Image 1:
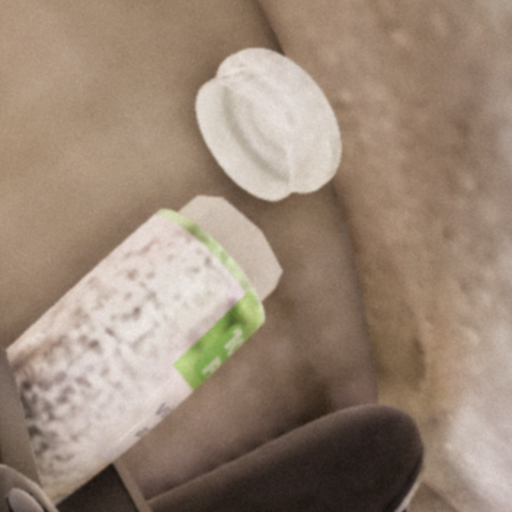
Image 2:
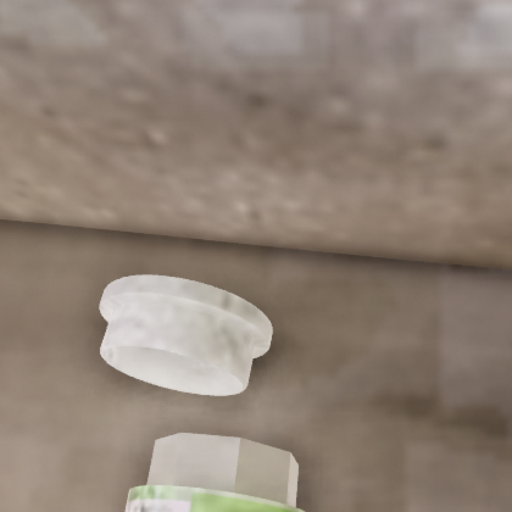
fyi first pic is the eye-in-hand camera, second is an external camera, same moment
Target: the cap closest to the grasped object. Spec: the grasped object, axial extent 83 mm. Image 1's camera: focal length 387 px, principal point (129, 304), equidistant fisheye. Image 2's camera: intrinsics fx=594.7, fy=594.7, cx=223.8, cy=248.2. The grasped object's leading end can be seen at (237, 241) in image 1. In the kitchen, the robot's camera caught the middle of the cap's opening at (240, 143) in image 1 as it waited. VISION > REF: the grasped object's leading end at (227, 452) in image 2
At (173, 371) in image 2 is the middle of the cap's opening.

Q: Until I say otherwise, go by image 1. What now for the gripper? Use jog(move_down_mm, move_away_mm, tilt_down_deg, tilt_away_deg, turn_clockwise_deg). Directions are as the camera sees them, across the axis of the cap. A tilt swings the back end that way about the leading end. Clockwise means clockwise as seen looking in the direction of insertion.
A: jog(-15.8, -0.5, -5, 1, 0)
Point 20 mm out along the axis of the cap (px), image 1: (164, 193)
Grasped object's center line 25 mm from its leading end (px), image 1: (143, 327)
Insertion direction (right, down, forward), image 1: [0.80, -0.59, 0.05]
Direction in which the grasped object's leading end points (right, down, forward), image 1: [0.75, -0.66, 0.05]
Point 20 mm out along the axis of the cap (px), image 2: (145, 482)
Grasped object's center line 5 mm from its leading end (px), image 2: (223, 484)
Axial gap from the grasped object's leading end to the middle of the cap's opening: 13 mm
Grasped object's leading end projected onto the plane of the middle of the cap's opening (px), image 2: (243, 373)
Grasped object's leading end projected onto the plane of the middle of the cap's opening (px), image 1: (284, 206)
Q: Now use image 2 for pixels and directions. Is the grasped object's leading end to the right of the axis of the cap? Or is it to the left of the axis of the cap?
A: Right
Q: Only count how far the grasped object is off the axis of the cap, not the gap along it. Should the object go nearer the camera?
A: No
